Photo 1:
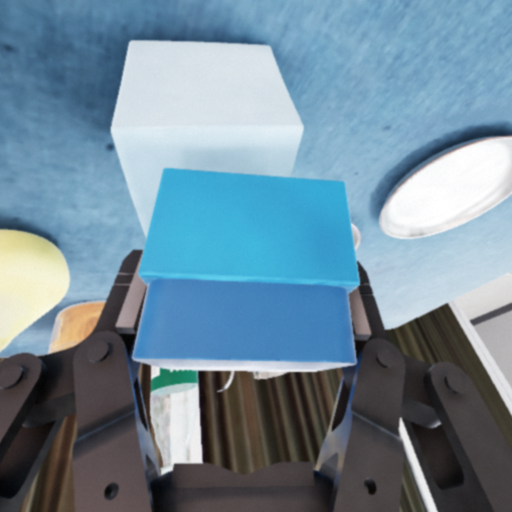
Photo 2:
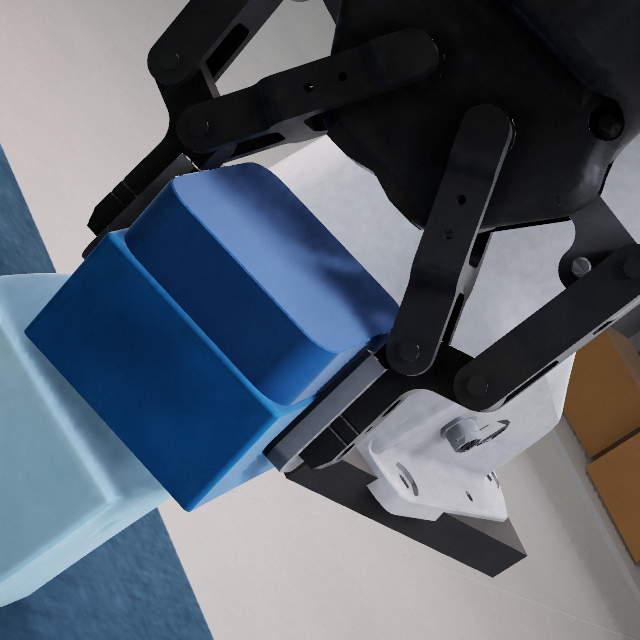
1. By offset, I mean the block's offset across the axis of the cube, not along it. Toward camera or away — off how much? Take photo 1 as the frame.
4.1 mm away from the camera.

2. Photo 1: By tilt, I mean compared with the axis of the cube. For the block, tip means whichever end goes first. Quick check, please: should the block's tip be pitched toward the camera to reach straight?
No

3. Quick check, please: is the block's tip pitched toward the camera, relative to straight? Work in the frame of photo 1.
Yes

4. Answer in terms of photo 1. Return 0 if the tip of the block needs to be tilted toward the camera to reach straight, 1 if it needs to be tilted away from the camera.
1

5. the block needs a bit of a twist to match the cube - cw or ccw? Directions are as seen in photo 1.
cw

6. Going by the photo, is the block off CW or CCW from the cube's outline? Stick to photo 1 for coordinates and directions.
It's off 2° CCW.

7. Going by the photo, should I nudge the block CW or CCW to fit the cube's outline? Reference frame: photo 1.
Nudge it 2° CW.

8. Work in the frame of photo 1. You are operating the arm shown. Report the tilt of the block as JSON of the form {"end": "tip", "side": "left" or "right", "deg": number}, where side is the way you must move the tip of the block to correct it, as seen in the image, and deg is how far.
{"end": "tip", "side": "left", "deg": 12}

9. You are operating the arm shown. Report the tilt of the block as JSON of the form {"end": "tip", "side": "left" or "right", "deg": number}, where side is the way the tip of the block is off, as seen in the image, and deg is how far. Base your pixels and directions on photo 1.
{"end": "tip", "side": "right", "deg": 12}

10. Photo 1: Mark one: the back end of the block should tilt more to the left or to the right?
right

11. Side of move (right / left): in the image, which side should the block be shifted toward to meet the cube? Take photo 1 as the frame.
Left

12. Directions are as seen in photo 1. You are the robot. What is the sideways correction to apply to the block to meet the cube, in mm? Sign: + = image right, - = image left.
-14.2 mm

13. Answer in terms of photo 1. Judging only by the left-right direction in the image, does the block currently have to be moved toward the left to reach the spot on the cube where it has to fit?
Yes
